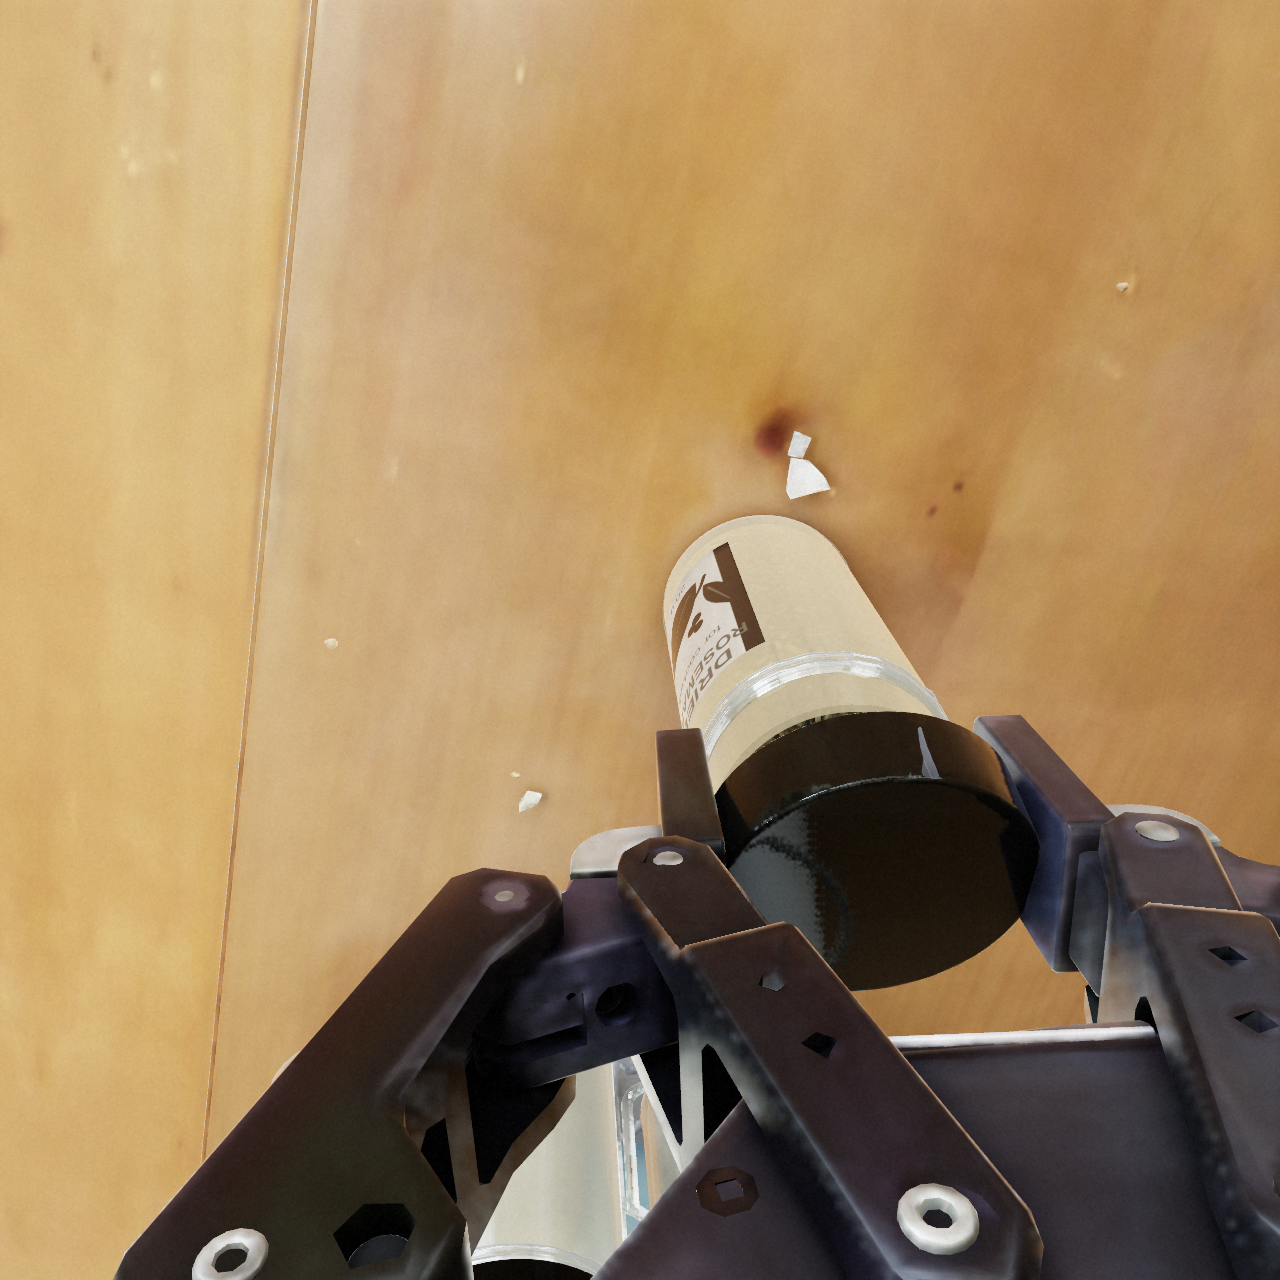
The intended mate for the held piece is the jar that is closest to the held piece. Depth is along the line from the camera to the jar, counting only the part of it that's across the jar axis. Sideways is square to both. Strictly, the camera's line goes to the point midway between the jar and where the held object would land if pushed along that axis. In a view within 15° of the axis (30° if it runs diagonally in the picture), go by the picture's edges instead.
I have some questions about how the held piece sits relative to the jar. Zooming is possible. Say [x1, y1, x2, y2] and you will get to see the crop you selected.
[620, 530, 1180, 1090]
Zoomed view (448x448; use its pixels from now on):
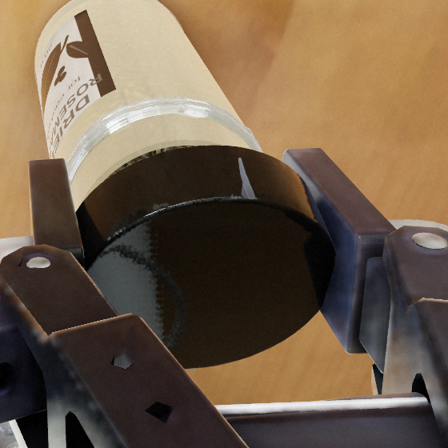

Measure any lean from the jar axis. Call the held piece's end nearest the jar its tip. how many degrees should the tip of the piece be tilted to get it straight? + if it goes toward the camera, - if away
-13.6°

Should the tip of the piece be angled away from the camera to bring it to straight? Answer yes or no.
yes

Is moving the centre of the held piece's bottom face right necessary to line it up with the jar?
No

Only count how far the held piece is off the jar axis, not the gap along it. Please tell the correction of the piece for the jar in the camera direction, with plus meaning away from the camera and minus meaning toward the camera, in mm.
+3.3 mm

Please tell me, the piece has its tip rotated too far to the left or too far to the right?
Too far to the right.

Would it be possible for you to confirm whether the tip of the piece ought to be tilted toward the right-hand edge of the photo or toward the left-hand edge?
It ought to be tilted toward the left-hand edge.
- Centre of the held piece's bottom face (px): (189, 237)
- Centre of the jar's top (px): (177, 232)
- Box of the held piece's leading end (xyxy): [65, 143, 315, 315]
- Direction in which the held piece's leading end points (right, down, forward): [-0.06, -0.62, 0.79]
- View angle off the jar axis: 35.5 degrees
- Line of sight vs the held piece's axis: 49.8 degrees
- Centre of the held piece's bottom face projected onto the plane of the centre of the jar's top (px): (180, 215)
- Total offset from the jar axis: 3.7 mm
